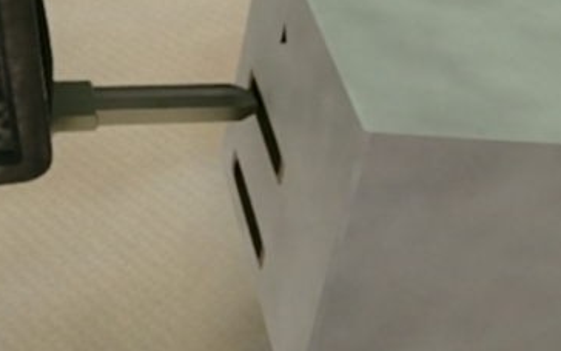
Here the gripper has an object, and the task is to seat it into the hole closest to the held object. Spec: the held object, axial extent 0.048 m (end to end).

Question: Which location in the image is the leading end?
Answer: (254, 101)

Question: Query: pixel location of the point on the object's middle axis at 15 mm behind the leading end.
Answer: (122, 104)

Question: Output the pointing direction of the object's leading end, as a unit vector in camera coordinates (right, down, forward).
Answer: [0.96, -0.04, 0.26]

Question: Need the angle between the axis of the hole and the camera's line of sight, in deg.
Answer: 76

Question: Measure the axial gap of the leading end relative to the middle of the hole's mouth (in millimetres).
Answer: 1.0

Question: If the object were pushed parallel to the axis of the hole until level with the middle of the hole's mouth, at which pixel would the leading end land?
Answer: (263, 101)

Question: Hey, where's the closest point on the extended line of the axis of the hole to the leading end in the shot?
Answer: (256, 124)

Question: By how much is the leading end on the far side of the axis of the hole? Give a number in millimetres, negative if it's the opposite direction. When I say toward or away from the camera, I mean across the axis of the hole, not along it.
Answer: 1.5

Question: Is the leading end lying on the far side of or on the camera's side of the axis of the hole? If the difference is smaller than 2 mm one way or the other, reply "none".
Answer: none

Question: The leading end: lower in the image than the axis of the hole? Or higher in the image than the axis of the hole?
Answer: Higher

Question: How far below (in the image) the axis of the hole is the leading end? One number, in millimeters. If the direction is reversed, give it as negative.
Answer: -2.6

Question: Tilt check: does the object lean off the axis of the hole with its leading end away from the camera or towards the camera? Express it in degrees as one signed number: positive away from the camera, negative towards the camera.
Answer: -4
